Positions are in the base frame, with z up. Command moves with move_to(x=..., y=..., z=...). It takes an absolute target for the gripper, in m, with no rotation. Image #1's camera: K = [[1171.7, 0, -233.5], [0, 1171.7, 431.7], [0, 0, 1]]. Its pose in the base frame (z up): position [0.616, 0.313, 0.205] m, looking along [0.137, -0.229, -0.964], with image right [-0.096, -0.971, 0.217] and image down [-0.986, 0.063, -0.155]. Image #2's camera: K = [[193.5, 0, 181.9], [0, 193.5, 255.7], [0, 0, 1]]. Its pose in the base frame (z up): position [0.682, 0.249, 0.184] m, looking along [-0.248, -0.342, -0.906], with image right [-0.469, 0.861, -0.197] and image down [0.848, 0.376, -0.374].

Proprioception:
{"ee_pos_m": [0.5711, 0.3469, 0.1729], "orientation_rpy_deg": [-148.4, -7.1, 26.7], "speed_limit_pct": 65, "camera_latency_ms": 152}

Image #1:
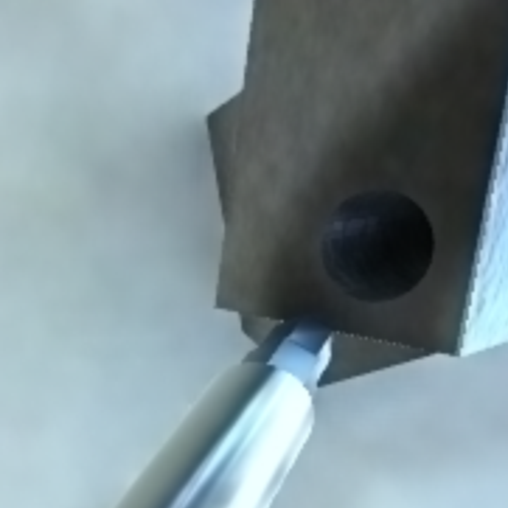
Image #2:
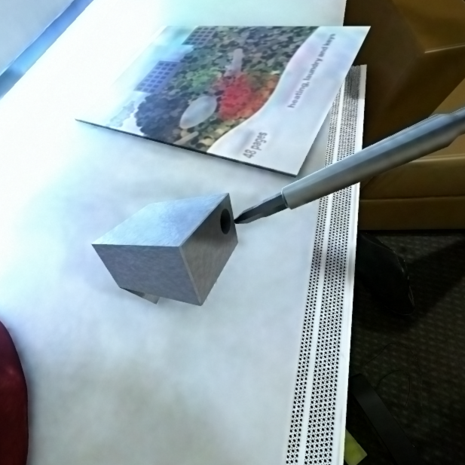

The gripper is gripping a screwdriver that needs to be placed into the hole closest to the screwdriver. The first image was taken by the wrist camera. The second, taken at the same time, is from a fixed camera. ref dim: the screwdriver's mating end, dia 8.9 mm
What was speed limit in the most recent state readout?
65%

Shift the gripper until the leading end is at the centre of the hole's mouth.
move_to(x=0.5767, y=0.3449, z=0.1802)
